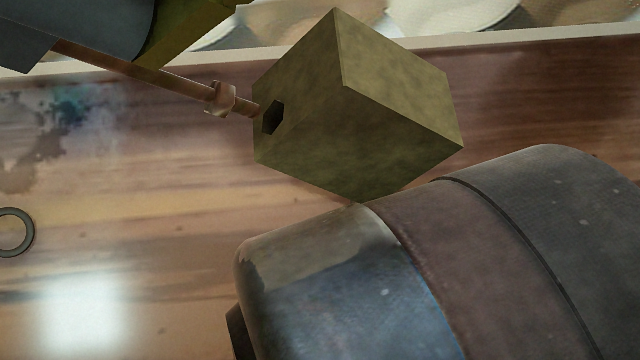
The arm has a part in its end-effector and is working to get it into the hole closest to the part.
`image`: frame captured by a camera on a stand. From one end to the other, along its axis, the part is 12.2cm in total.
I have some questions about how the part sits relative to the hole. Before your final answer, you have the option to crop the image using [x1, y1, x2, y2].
[120, 40, 320, 240]
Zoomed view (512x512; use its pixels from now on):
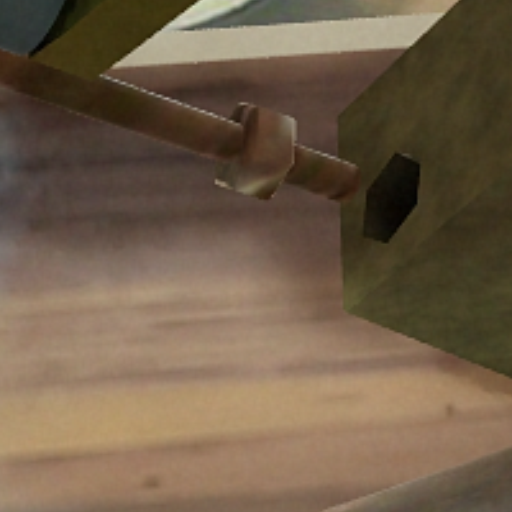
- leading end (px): (350, 184)
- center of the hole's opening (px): (391, 197)
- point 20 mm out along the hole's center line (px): (237, 127)
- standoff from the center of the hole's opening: 2.1 mm
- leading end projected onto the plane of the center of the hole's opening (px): (365, 191)
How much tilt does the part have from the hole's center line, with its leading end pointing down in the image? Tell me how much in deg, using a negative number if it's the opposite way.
-4
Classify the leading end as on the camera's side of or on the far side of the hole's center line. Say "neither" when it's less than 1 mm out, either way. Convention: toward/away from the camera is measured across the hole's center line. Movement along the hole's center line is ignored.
far side
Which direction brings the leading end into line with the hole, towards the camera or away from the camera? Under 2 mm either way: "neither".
towards
